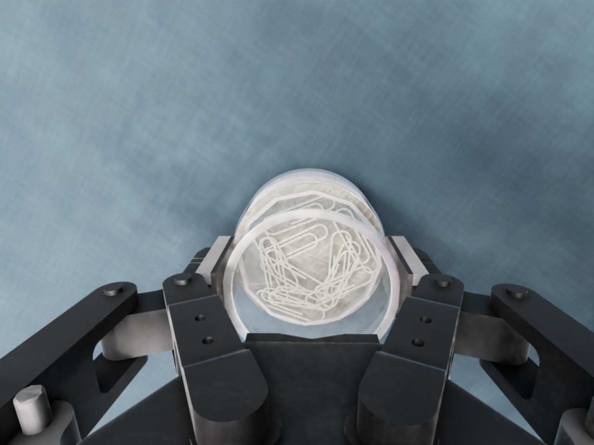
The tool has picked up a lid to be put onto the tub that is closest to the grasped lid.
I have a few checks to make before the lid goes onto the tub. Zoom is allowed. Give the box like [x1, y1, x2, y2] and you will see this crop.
[200, 160, 460, 420]
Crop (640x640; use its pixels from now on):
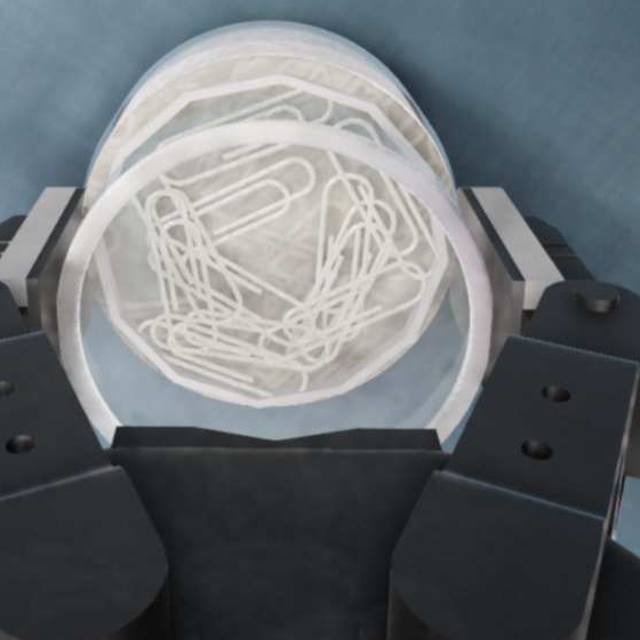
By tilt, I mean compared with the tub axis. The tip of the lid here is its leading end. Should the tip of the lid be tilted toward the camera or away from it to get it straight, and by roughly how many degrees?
Away from the camera, 2°
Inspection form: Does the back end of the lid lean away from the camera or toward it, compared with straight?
The back end leans 2° away from the camera.
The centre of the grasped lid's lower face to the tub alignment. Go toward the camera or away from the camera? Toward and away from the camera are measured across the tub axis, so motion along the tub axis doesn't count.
Toward
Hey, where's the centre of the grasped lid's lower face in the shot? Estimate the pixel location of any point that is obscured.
(272, 293)
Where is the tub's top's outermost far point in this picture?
(272, 408)
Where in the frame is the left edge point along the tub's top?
(91, 253)
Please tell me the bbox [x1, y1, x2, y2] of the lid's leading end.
[74, 100, 475, 462]
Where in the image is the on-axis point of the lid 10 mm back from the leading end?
(273, 324)
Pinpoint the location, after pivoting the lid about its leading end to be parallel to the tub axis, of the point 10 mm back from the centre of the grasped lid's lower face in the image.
(273, 322)
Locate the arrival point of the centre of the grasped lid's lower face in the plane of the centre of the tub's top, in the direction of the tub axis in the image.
(272, 287)
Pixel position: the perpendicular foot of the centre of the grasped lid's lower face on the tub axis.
(269, 255)
